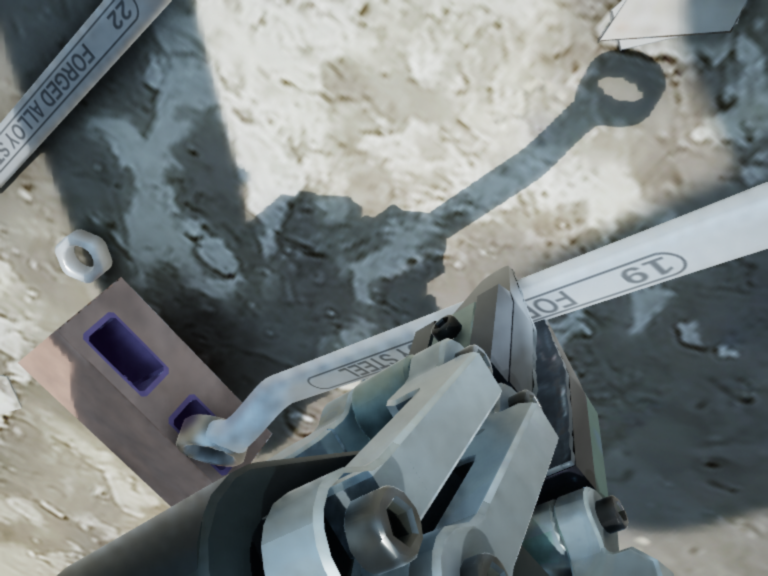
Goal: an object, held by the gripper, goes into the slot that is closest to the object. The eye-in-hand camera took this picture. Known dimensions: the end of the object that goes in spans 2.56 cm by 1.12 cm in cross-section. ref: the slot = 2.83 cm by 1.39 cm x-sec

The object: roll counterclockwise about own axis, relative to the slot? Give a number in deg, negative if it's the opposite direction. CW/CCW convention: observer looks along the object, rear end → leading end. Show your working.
Across its leading end, its midline runs from (193, 459) to (202, 432)
Matched to the slot, that would run from (188, 456) to (206, 435)
So it's rolled about 22° counterclockwise
=> +22
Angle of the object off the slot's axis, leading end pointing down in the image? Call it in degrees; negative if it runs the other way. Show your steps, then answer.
Leading end at (197, 445)
50 mm back along its center line: (267, 424)
If it were straight, that would be at (267, 423)
The difference has a component of 0.5 px down in the image
At about 3.02 px/mm, that's 0.5 / 3.02 = 0.2 mm
Its rear end leans asin(0.2 / 50) = 0° that way
=> 0
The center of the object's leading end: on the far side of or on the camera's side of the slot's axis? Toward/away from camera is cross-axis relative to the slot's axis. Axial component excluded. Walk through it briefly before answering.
Leading end at (197, 445), slot at (208, 434)
Gap along the axis ≈ 0.6 mm
Pushed straight in, it lands at (196, 446)
Its miss has a component of 13.6 px towards the camera
Scale that way ≈ 2.38 px/mm
Offset = 13.6 / 2.38 = 5.7 mm
=> Camera's side
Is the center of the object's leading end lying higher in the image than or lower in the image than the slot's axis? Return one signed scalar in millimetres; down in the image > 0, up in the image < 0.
+2.8
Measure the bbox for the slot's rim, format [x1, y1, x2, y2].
[171, 397, 242, 472]
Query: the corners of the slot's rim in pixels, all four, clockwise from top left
(194, 397), (242, 445), (221, 472), (171, 422)
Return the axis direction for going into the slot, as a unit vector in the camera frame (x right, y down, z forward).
[-0.66, 0.31, 0.68]
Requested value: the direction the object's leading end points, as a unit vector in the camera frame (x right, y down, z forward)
[-0.66, 0.31, 0.68]
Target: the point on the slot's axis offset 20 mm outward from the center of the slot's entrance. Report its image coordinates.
(233, 426)
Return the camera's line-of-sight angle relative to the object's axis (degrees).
28
